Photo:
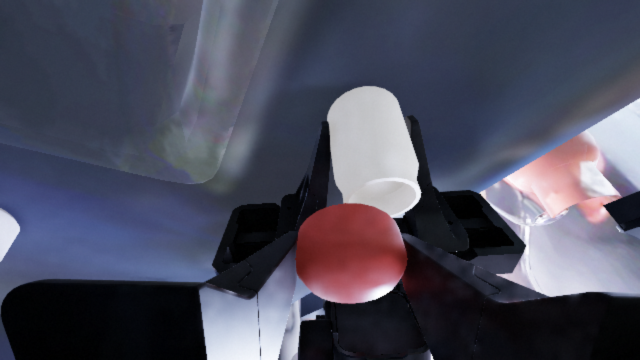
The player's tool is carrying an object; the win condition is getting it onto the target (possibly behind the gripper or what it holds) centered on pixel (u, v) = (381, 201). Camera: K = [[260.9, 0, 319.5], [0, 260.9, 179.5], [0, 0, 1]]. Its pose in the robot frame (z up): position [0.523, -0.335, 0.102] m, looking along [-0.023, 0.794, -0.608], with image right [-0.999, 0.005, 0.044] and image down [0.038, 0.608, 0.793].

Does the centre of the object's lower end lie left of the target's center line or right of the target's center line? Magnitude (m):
Left, 0.017 m
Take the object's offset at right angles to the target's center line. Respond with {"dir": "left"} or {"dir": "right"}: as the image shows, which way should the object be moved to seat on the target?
{"dir": "right"}
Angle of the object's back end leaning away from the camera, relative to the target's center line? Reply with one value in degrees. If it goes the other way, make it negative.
-16
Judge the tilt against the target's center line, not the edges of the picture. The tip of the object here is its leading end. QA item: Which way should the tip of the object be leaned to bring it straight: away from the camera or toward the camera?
The tip should be leaned 16° toward the camera.
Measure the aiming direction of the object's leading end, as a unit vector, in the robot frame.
[-0.05, 0.28, -0.96]
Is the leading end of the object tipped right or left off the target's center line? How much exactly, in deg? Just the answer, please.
Left, 1°
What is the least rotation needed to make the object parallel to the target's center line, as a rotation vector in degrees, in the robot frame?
[-16, -3, 0]
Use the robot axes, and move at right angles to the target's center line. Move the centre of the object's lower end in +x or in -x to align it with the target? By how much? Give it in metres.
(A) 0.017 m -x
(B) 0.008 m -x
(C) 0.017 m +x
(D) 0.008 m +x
A
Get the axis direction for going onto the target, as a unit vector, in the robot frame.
[0.00, 0.00, -1.00]
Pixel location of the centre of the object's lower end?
(348, 241)
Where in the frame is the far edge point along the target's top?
(382, 219)
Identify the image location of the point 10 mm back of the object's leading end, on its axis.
(350, 262)
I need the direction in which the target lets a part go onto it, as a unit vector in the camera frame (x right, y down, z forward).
[-0.04, -0.79, 0.61]
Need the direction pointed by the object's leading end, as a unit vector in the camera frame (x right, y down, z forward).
[0.01, -0.59, 0.80]
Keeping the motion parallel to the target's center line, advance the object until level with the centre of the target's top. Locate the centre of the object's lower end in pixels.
(343, 205)
